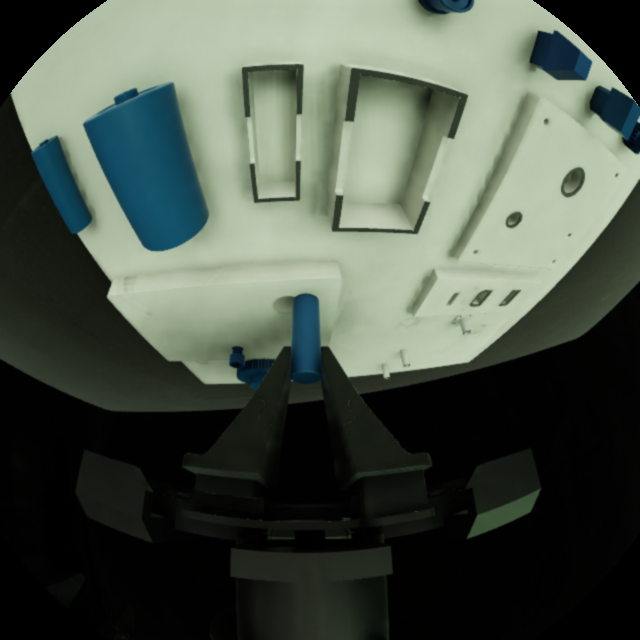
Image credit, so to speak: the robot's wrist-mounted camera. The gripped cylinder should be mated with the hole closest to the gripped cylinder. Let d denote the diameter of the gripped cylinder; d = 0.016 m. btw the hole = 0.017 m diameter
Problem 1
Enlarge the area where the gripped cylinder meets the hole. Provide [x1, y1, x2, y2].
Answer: [240, 260, 390, 410]
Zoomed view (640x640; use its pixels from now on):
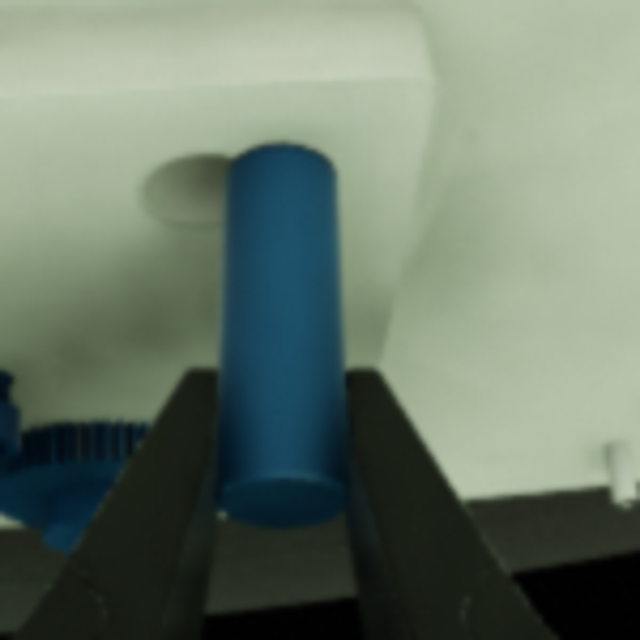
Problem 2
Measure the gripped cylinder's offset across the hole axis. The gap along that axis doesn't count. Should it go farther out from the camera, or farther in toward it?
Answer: Farther out from the camera, 3.9 mm.
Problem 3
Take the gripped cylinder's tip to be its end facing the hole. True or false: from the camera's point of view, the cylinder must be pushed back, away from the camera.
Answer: True
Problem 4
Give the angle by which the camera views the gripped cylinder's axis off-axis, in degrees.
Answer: 50°
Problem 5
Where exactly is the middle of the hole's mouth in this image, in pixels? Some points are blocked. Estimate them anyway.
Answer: [204, 190]
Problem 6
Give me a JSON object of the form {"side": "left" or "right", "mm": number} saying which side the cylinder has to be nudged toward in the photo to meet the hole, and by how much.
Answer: {"side": "left", "mm": 11.0}
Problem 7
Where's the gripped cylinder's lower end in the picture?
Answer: [281, 177]
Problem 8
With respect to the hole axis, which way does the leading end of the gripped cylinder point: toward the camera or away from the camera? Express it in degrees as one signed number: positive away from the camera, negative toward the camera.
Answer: +5
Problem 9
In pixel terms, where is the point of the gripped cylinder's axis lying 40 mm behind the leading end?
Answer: [282, 433]
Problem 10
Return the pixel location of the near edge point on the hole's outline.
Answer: [200, 155]
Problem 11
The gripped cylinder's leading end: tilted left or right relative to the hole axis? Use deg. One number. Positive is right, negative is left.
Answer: +4
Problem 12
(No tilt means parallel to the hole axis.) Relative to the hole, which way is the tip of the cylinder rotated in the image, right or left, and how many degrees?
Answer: Right, 4 degrees
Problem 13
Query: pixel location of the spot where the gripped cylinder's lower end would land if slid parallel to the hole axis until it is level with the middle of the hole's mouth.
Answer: [280, 170]
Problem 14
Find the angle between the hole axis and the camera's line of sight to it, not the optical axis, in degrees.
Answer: 56°
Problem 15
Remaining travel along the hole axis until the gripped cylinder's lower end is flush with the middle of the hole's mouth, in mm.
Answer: 1.3 mm
